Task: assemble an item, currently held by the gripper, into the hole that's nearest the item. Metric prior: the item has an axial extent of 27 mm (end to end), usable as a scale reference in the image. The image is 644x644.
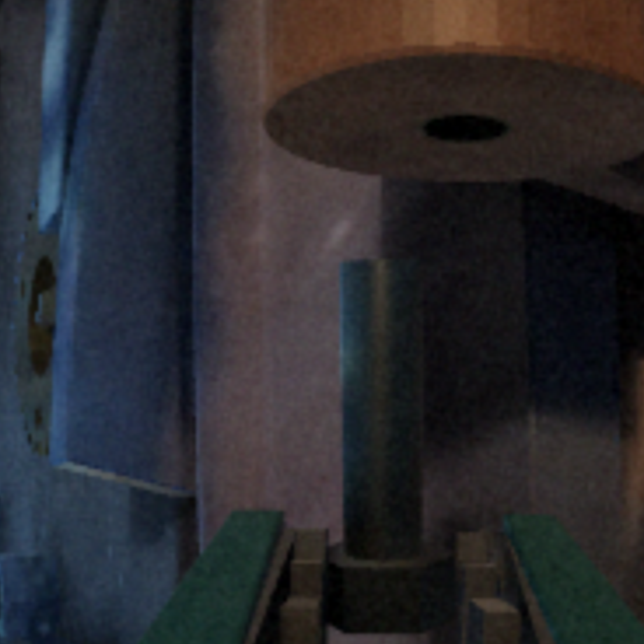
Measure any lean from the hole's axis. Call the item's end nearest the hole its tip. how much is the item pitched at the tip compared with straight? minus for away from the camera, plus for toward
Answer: +9°

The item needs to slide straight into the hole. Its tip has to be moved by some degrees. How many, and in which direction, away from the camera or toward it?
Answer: 9 degrees, away from the camera.

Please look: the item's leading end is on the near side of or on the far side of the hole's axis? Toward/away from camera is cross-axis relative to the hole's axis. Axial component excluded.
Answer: near side

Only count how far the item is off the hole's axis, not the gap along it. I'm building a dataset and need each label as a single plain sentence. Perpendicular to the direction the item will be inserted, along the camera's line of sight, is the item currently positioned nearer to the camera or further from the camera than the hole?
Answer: It is positioned nearer to the camera.

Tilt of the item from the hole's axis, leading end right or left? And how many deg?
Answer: 0°
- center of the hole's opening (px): (465, 128)
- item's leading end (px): (380, 261)
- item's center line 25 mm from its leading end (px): (383, 590)
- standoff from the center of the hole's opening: 12.2 mm
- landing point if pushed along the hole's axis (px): (378, 107)
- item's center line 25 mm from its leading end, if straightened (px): (381, 600)
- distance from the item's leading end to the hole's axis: 8.3 mm
